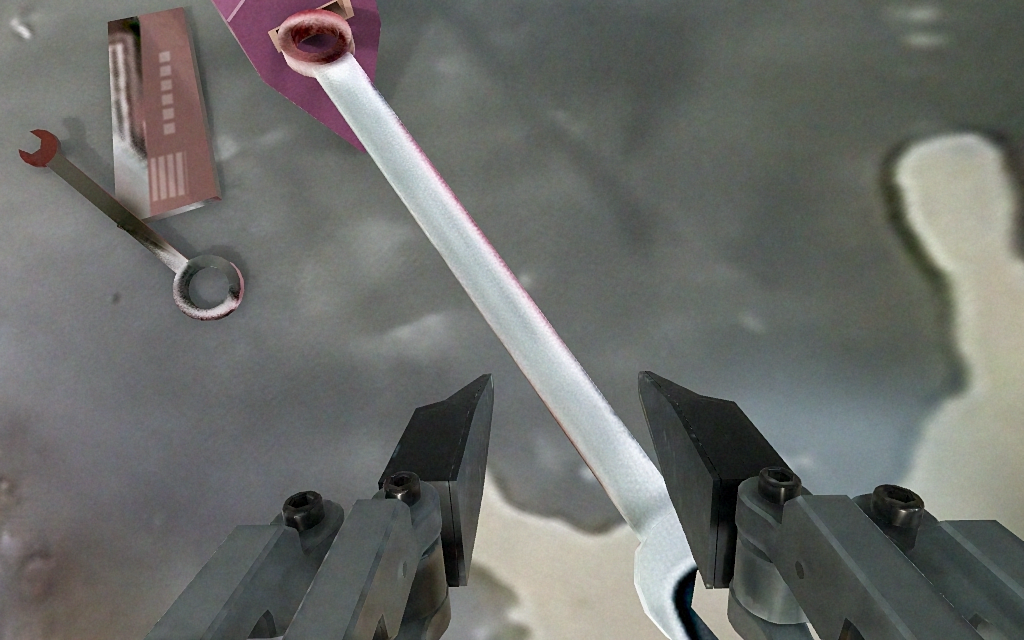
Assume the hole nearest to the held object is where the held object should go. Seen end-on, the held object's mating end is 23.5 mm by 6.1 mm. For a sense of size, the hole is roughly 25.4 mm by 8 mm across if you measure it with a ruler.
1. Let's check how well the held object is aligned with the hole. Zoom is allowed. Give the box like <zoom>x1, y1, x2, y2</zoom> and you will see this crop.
<zoom>130, 0, 450, 320</zoom>
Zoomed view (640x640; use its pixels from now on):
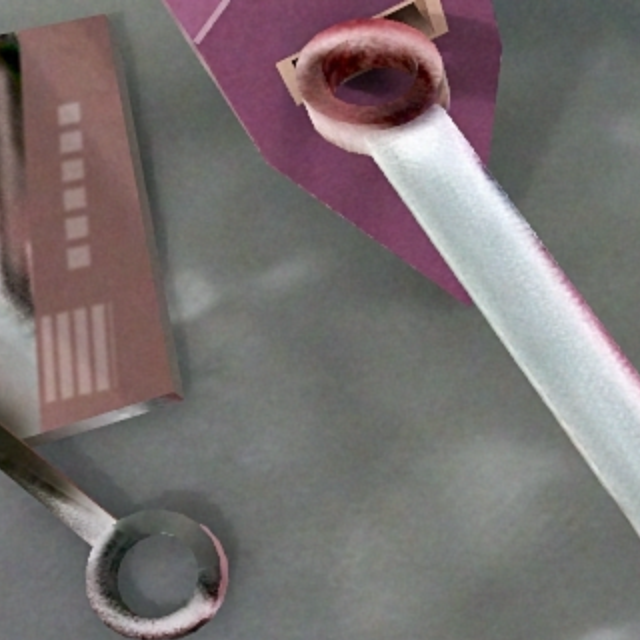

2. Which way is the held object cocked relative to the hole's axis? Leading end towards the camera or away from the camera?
away

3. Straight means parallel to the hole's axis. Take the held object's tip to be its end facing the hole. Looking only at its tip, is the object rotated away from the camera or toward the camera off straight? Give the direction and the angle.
Away from the camera, 6°

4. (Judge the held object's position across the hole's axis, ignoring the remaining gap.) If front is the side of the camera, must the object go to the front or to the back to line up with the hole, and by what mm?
To the back, 5.5 mm.

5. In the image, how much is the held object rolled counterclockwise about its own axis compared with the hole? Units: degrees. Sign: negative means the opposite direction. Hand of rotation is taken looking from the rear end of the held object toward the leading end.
-5

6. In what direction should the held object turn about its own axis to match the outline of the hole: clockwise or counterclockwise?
counterclockwise
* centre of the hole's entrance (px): (365, 46)
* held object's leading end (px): (341, 40)
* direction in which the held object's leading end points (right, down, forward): [-0.57, -0.79, 0.24]
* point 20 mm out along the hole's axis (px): (424, 132)
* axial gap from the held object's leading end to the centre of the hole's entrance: 1.6 mm
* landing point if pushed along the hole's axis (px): (336, 33)
